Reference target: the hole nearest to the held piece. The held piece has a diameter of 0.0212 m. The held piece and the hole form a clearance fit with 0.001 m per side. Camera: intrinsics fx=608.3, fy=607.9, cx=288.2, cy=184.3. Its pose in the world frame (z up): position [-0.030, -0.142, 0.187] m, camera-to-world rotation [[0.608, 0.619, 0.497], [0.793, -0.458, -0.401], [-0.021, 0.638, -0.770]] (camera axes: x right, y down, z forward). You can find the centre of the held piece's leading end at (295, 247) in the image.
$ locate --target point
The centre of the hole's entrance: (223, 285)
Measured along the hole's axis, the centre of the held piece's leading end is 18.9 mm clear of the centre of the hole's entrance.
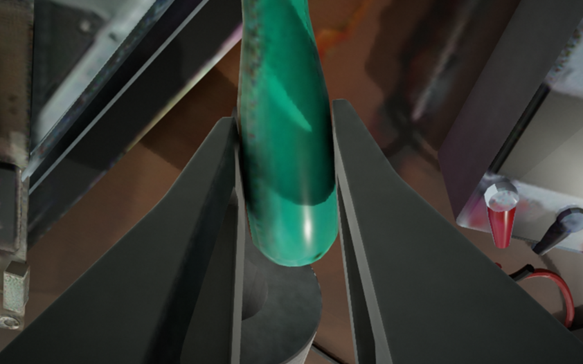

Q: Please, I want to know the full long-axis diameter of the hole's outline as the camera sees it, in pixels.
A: 92 px

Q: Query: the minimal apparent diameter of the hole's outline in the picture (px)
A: 69 px

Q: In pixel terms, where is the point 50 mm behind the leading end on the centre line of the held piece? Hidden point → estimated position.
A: (279, 48)

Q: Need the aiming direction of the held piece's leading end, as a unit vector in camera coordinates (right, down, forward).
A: [0.07, 0.81, 0.58]

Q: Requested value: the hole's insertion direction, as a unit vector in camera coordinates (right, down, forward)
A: [-0.21, 0.75, 0.63]

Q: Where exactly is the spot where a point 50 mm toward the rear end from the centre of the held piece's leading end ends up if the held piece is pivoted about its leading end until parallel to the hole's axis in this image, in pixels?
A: (354, 62)

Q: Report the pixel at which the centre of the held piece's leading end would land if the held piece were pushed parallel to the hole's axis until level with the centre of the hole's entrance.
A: (279, 297)

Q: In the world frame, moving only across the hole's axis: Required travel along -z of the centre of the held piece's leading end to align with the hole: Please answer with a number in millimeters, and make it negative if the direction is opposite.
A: +1.0

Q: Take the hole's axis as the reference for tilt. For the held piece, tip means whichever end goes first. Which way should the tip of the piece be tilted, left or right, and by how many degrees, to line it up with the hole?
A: Left, 16 degrees

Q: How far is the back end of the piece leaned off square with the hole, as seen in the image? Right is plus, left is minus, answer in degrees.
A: -16°

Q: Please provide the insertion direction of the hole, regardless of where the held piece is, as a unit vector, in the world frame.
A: [0.65, -0.76, 0.00]

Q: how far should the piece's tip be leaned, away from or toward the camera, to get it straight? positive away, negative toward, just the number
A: +2°

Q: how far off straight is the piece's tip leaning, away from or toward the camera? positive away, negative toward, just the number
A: -2°

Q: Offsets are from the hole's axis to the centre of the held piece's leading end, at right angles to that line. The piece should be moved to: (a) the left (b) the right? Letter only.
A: a

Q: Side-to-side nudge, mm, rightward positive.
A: -14.7 mm

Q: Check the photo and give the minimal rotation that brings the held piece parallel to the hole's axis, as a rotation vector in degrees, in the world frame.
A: [3, 3, -16]

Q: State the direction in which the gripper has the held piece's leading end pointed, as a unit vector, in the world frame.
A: [0.83, -0.55, 0.07]

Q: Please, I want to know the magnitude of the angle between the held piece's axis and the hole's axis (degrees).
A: 17°
